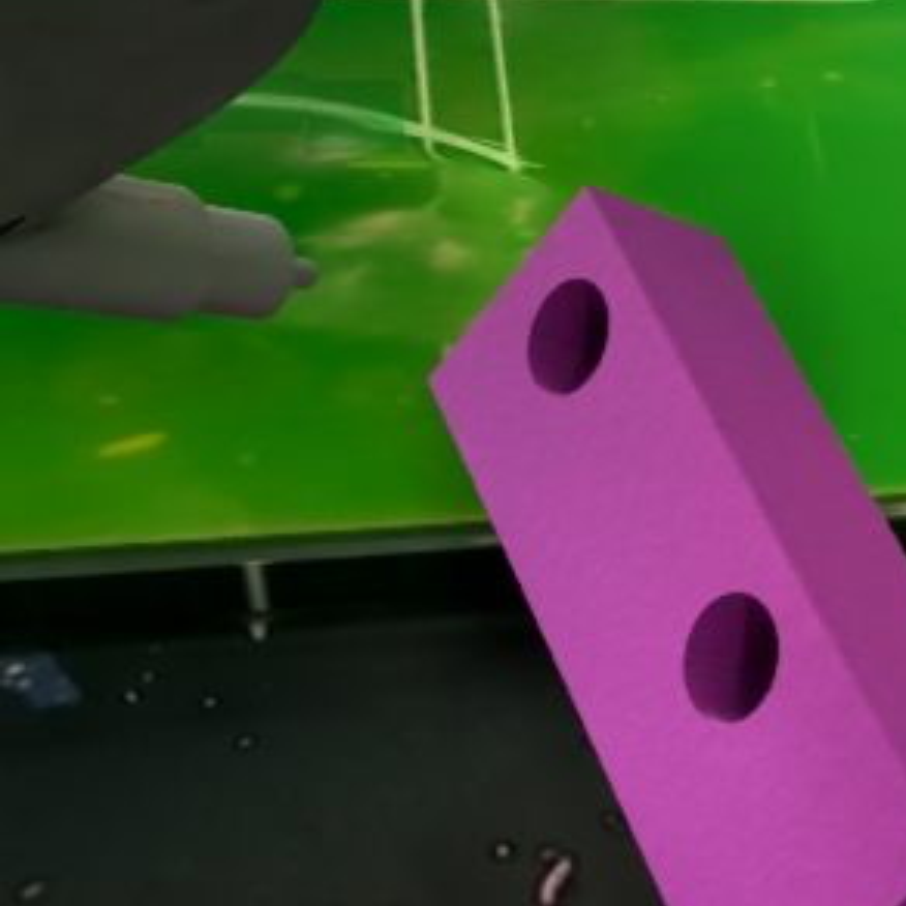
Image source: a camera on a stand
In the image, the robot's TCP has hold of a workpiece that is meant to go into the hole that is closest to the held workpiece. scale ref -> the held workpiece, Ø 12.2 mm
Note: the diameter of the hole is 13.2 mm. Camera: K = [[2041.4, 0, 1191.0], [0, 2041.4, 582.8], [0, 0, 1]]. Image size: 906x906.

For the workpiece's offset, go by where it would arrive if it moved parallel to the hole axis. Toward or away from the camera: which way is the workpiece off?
Toward the camera
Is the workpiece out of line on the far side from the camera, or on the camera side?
On the camera side, 2.9 mm.
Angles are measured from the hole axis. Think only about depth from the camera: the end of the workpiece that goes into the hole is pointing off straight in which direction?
Away from the camera
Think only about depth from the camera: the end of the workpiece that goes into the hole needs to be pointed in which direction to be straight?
Toward the camera
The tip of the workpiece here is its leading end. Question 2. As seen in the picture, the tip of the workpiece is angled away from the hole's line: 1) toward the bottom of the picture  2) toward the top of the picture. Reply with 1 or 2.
2
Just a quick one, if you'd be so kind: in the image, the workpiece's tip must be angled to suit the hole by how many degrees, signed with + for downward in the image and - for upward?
+7°
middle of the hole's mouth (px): (567, 337)
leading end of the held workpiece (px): (315, 275)
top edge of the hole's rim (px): (585, 279)
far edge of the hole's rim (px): (531, 325)
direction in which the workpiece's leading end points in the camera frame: [0.47, -0.01, 0.88]
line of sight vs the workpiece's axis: 52°
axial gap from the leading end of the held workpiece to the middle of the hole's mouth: 32.0 mm
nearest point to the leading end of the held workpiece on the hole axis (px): (304, 254)
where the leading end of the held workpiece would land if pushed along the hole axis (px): (579, 356)
